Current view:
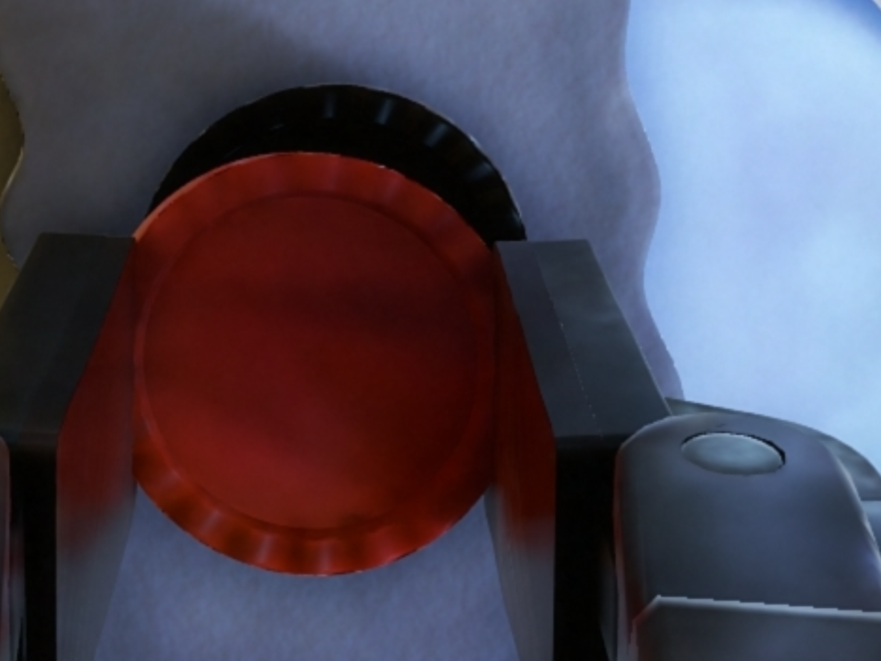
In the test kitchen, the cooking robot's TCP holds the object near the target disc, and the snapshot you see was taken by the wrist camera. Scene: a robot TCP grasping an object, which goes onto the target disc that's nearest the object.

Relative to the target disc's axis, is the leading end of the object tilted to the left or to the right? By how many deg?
0 degrees
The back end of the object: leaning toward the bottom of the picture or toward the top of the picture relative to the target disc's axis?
Up
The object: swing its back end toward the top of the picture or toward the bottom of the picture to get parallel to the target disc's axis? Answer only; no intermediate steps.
Down
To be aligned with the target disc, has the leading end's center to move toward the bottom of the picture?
No
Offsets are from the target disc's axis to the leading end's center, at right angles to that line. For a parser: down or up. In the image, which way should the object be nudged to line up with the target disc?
up
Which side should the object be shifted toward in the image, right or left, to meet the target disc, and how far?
Right, 2 mm
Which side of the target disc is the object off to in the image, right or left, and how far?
Left, 2 mm
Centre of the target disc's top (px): (334, 281)
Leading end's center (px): (303, 353)
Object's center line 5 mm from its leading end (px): (303, 364)
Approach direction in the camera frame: [-0.05, -0.05, 1.00]
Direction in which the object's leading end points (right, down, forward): [-0.05, 0.04, 1.00]
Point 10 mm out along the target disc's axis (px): (334, 309)
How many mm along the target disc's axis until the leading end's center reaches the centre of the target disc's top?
Hard to tell from nearly end-on: roughly 0 to 9 mm. A side view would settle it.
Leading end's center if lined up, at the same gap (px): (334, 291)
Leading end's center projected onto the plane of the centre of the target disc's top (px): (304, 341)
